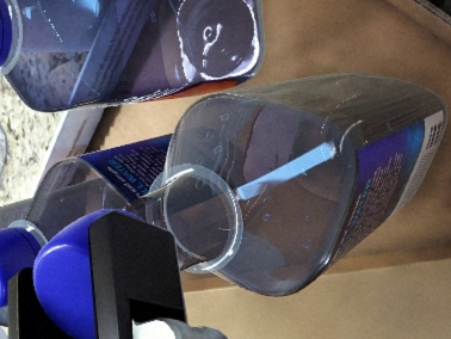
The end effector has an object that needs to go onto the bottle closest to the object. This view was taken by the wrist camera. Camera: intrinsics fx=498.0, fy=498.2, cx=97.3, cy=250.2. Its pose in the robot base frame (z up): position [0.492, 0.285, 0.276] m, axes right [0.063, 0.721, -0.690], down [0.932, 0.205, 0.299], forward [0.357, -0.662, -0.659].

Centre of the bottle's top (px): (151, 238)
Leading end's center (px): (122, 257)
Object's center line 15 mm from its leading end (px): (92, 283)
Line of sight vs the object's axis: 41°
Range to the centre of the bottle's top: 13.5 cm
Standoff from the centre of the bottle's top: 7 mm
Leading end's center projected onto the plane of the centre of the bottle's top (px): (139, 249)

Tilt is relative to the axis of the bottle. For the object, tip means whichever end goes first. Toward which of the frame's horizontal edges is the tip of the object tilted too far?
Toward the top edge

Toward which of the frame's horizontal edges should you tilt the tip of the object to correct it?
Toward the bottom edge

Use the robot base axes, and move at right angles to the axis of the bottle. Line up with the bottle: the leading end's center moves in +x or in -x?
-x

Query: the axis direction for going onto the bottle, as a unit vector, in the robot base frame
[0.00, 0.00, -1.00]

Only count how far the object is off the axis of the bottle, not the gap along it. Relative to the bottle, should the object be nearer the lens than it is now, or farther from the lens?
Nearer

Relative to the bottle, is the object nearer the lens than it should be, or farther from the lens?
Farther

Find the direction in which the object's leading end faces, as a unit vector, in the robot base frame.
[-0.09, -0.19, -0.98]

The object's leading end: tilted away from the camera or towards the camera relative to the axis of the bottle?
Away

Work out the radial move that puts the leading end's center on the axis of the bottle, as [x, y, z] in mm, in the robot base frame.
[-4.4, 4.5, 0.0]

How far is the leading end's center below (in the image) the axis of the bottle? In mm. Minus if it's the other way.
2

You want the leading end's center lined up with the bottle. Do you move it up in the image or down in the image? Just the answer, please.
Up
